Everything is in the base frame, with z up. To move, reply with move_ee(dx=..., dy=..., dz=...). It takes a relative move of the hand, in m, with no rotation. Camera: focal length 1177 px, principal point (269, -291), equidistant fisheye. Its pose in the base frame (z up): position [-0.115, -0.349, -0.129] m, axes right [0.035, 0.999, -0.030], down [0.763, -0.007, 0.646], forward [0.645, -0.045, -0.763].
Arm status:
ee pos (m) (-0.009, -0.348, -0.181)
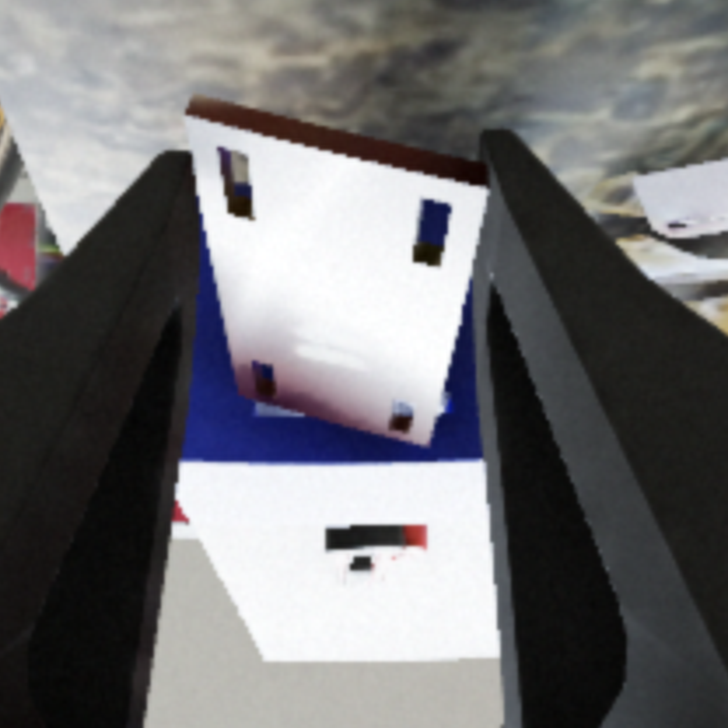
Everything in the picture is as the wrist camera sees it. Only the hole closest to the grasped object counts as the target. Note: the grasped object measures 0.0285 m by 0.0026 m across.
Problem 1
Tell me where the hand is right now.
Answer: (-0.009, -0.348, -0.181)
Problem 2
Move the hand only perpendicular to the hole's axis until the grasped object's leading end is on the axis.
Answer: move_ee(dx=0.000, dy=0.003, dz=-0.002)
